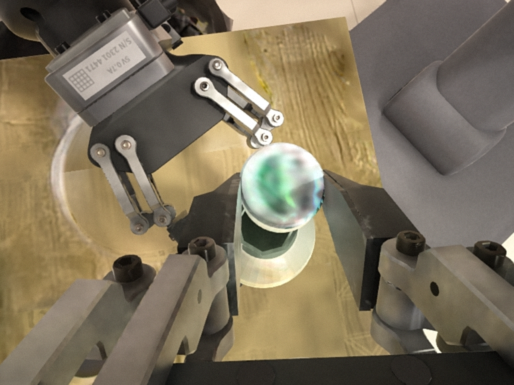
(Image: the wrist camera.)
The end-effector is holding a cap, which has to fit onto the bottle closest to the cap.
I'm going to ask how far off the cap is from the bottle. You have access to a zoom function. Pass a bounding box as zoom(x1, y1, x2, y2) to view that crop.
zoom(170, 90, 400, 320)
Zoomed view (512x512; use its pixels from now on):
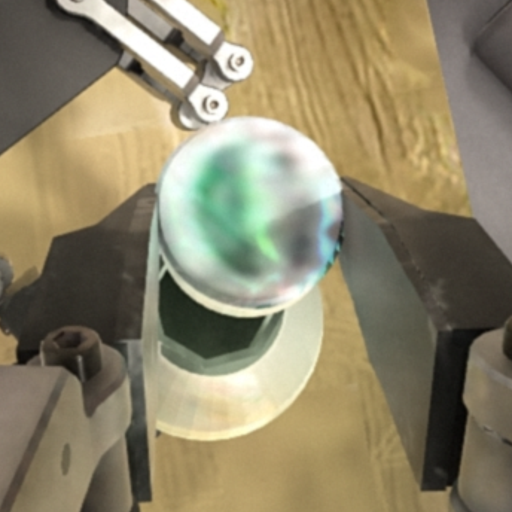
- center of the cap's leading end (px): (244, 228)
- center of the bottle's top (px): (215, 295)
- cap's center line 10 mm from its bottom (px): (248, 215)
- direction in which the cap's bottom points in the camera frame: [0.00, 0.21, 0.98]
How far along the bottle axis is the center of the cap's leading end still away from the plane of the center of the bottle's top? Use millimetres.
Hard to tell from nearly end-on: about 0 to 12 mm. A side view would help.
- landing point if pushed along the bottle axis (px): (242, 231)
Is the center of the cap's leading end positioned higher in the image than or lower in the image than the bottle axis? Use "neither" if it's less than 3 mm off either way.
higher
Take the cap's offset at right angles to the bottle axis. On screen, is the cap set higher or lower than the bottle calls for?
higher
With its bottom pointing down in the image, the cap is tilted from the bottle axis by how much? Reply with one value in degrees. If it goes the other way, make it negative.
3
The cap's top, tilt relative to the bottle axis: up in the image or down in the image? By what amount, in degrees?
up, 3 deg
